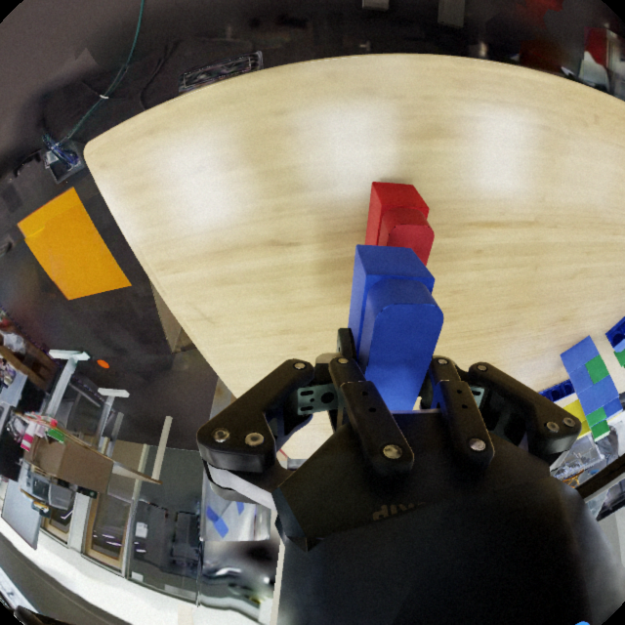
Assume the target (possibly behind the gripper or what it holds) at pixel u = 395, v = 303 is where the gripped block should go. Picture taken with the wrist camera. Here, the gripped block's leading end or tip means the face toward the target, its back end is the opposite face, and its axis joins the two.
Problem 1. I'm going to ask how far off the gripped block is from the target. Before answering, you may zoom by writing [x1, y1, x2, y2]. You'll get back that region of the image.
[200, 160, 520, 480]
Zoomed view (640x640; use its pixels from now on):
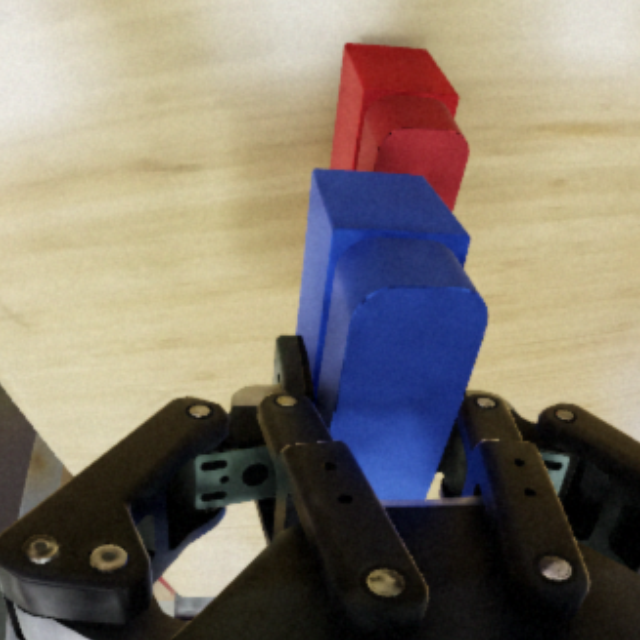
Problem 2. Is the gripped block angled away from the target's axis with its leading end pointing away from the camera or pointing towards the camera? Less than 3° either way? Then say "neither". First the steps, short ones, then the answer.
Leading end at (340, 360)
30 mm back along its center line: (355, 425)
If it were straight, that would be at (351, 442)
The difference has a component of 12.6 px towards the camera
At about 1.73 px/mm, that's 12.6 / 1.73 = 7.3 mm
Its back end leans asin(7.3 / 30) = 14° that way, so its leading end points away from the camera
Final answer: away
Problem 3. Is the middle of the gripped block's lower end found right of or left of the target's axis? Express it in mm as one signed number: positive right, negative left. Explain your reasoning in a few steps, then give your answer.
Leading end at (340, 360), target at (391, 285)
Gap along the axis ≈ 25.9 mm
Pushed straight on, it lands at (332, 301)
Its miss has a component of 60.9 px left
Scale that way ≈ 2.88 px/mm
Offset = 60.9 / 2.88 = 21.1 mm
Final answer: -21.1
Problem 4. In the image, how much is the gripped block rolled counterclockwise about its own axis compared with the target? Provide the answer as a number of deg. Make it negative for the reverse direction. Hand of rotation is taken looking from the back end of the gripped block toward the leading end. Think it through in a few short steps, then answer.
Across its leading end, its midline runs from (292, 359) to (387, 361)
Matched to the target, that would run from (292, 360) to (388, 360)
So it's rolled about 1° clockwise
Final answer: -1
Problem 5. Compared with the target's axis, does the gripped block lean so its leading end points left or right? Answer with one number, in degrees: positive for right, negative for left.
-4
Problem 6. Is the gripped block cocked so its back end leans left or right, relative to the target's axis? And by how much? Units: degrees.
right, 4°
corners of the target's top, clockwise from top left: (380, 125), (477, 132), (393, 388), (327, 389)
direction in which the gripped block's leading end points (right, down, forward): [0.02, -0.53, 0.85]
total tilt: 15°
